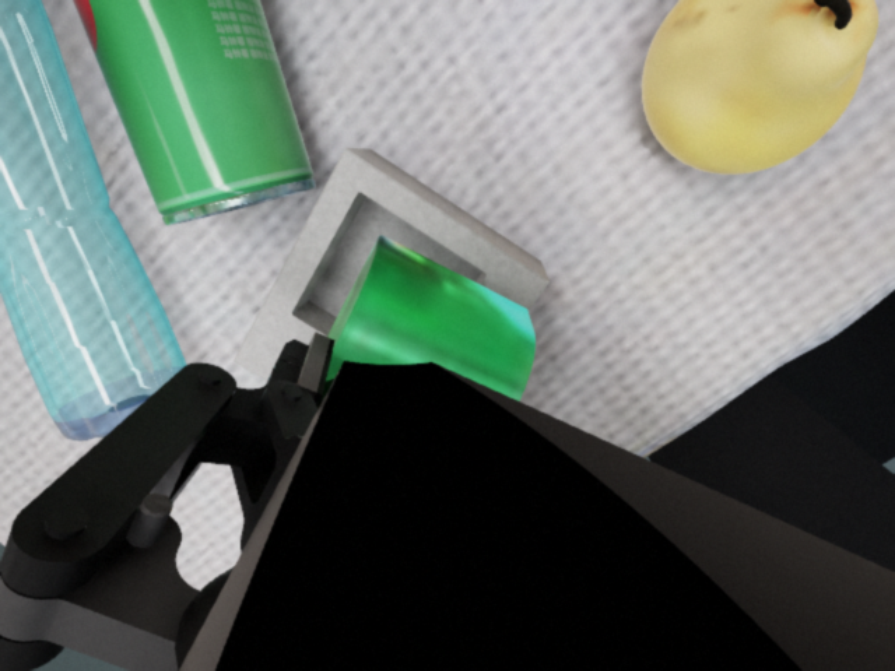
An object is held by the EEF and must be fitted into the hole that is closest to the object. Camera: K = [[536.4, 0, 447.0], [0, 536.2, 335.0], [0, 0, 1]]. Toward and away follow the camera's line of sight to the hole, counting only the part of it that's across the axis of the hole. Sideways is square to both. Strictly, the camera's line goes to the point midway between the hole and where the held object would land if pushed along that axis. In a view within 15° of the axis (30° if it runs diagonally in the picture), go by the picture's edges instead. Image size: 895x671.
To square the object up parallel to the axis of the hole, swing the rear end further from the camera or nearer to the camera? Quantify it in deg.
7° nearer
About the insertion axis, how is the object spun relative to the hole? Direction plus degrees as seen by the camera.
CCW 3°
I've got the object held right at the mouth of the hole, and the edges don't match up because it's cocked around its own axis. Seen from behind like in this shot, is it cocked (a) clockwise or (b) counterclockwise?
b
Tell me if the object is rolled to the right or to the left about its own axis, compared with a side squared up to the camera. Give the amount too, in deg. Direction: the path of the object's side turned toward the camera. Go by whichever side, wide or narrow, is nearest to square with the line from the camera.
26° right
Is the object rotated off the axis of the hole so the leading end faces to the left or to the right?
Left
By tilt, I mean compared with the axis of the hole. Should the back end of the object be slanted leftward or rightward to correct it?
It should be slanted leftward.
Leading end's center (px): [417, 338]
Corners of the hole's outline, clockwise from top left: [358, 191], [487, 274], [411, 387], [291, 314]
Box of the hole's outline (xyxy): [291, 191, 487, 387]
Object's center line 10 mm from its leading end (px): [417, 351]
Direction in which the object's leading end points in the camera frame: [-0.03, -0.51, 0.86]
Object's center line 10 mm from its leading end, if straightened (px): [414, 346]
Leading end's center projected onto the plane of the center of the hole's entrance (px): [426, 317]
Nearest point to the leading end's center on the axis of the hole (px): [372, 313]
